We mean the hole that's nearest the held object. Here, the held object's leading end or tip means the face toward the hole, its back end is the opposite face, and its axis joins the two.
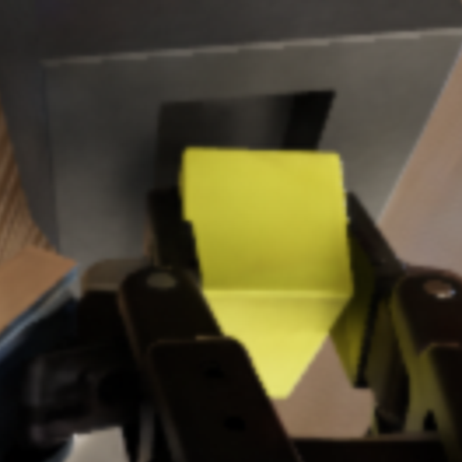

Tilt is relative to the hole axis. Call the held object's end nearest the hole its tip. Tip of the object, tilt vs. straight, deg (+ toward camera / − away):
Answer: 2°

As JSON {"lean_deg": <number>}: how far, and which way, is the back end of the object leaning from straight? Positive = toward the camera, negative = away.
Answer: {"lean_deg": -2}

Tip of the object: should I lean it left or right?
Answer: Left.
